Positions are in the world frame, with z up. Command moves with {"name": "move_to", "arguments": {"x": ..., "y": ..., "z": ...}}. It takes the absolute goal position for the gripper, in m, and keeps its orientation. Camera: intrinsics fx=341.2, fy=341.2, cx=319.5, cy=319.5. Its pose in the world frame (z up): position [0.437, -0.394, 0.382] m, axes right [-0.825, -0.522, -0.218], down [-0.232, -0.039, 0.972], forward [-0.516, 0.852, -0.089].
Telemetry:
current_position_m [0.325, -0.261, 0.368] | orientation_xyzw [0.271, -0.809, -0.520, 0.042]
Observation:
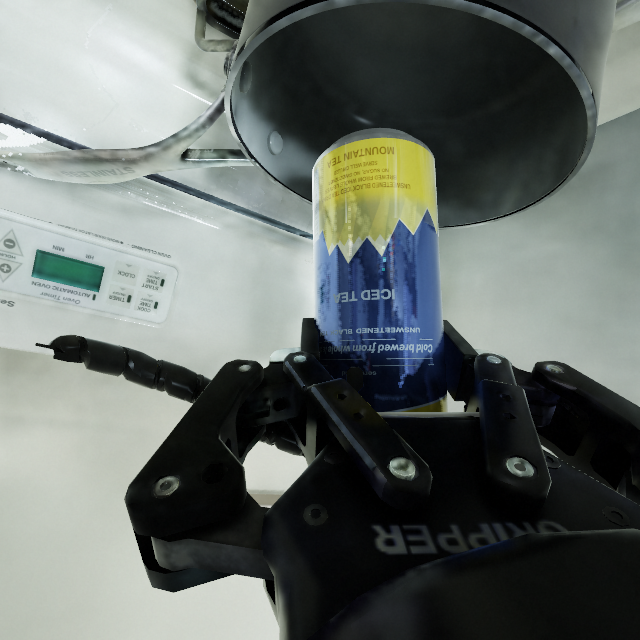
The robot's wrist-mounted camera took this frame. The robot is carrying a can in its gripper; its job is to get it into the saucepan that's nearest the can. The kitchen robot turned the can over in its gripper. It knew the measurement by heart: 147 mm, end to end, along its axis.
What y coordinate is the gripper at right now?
-0.261

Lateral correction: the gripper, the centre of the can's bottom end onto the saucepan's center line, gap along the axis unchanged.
{"name": "move_to", "arguments": {"x": 0.313, "y": -0.260, "z": 0.368}}

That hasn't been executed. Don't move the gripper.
{"name": "move_to", "arguments": {"x": 0.325, "y": -0.261, "z": 0.368}}
